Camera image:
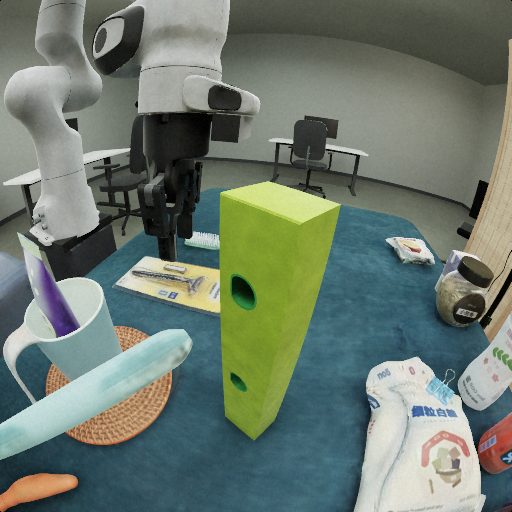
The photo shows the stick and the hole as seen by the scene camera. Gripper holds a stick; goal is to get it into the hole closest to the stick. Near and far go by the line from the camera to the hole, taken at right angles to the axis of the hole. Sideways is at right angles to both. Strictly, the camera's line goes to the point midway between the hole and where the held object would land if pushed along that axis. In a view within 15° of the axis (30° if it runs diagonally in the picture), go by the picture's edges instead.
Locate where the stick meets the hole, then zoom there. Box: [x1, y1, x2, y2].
[50, 200, 300, 450]
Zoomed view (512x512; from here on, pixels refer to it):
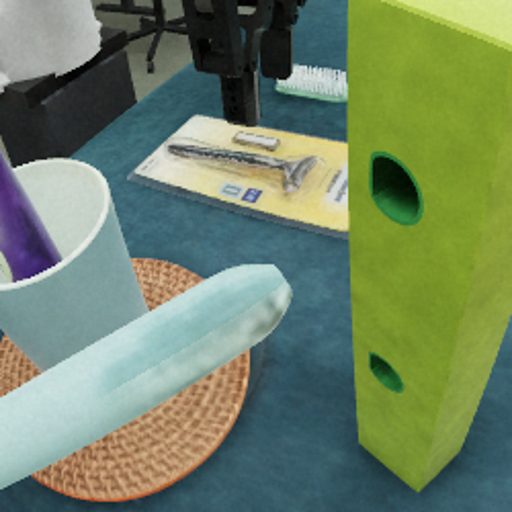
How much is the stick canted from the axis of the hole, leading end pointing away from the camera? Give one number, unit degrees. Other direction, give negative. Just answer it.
-10
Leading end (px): [282, 280]
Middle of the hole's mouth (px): [392, 189]
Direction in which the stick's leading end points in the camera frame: [0.74, -0.42, 0.52]
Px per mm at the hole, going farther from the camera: 2.7
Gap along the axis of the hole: 29.7 mm
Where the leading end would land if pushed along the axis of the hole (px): [394, 208]
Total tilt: 10 degrees
